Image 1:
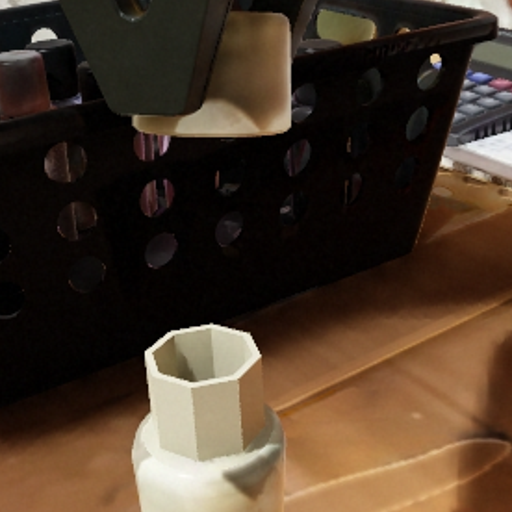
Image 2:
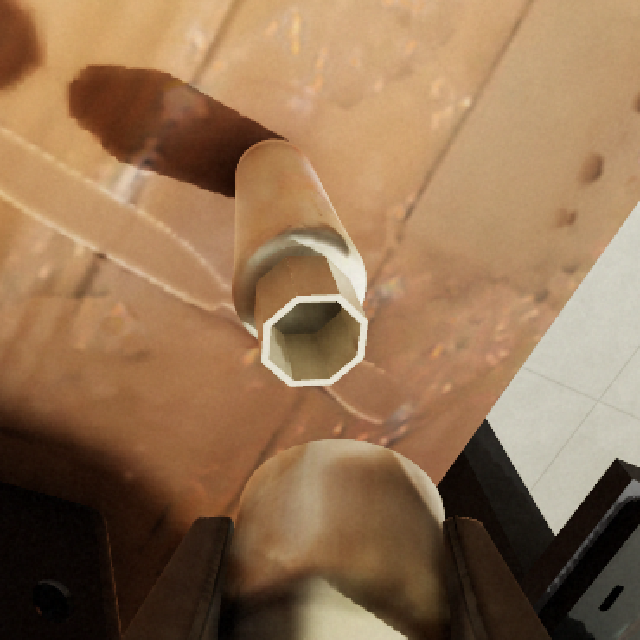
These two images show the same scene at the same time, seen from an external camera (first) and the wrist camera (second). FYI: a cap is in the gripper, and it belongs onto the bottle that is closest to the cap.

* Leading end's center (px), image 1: [212, 131]
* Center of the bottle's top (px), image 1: [202, 353]
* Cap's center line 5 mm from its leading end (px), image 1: [212, 102]
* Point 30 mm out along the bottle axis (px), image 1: [190, 209]
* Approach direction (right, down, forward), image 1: [0.06, 0.90, 0.43]
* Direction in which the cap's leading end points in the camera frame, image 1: [0.00, 0.98, 0.20]
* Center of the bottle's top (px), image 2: [314, 341]
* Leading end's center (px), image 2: [341, 509]
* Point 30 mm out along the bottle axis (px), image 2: [346, 452]
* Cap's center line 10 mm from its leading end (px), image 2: [337, 579]
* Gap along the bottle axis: 43.5 mm
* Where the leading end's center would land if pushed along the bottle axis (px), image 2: [295, 327]
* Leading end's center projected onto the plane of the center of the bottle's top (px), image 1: [227, 347]
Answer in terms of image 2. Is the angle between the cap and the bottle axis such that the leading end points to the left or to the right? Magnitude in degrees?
15° right
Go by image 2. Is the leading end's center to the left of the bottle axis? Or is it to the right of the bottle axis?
Left
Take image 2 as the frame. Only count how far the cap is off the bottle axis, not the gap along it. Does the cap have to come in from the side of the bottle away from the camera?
No
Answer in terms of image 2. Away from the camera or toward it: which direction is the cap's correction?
Away from the camera.
